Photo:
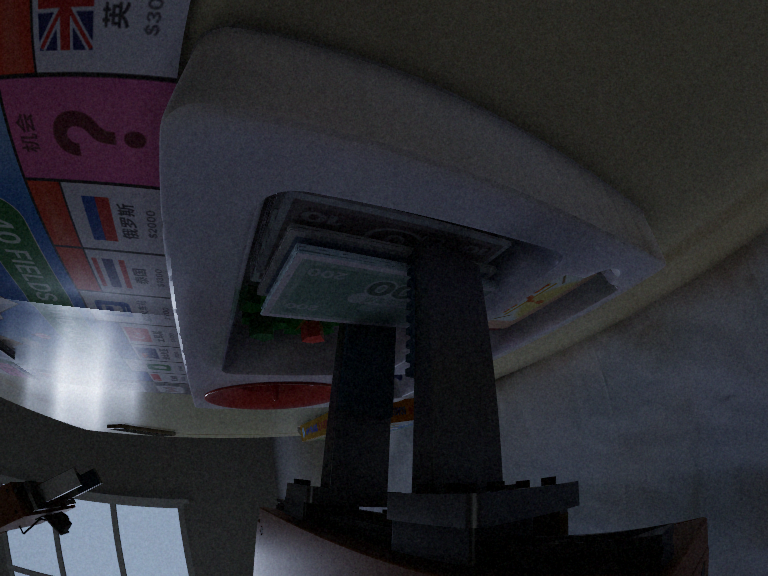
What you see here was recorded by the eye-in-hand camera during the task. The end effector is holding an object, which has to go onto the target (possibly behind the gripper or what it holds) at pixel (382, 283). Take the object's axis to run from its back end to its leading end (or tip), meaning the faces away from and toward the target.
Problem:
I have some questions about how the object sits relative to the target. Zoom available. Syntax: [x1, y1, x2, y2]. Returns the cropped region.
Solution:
[200, 50, 640, 490]
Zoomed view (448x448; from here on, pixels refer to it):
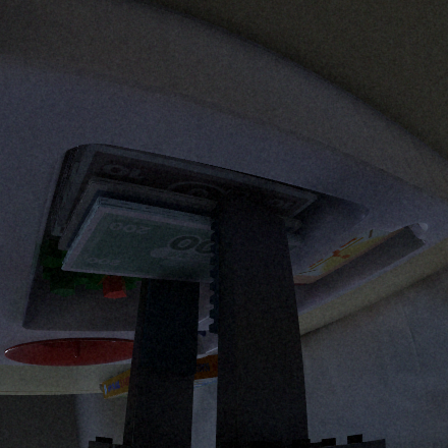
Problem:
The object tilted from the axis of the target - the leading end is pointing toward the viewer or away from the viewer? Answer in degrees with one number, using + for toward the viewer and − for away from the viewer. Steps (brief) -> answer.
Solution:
Leading end at [188, 248]
10 mm back along its center line: [193, 274]
If it were straight, that would be at [193, 274]
The difference has a component of 0.2 px toward the viewer
At about 1.04 px/mm, that's 0.2 / 1.04 = 0.2 mm
Its back end leans asin(0.2 / 10) = 1° that way, so its leading end points away from the viewer
Answer: -1
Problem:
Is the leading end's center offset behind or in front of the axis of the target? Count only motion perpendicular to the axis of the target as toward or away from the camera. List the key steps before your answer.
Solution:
Leading end at [188, 248], target at [185, 237]
Gap along the axis ≈ 2.9 mm
Pushed straight on, it lands at [187, 241]
Its miss has a component of 4.3 px away from the viewer
Scale that way ≈ 1.28 px/mm
Offset = 4.3 / 1.28 = 3.4 mm
Answer: behind
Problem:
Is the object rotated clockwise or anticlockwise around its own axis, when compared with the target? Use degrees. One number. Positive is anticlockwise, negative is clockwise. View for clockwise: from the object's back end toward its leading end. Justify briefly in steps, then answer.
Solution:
Across its leading end, its midline runs from [77, 233] to [269, 259]
Matched to the target, that would run from [76, 234] to [270, 258]
So it's rolled about 1° clockwise
Answer: -1
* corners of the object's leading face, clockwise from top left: [99, 194], [304, 236], [239, 278], [61, 261]
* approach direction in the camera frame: [-0.15, -0.88, 0.44]
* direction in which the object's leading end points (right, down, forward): [-0.16, -0.88, 0.46]
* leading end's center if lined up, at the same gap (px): [186, 244]
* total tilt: 1°
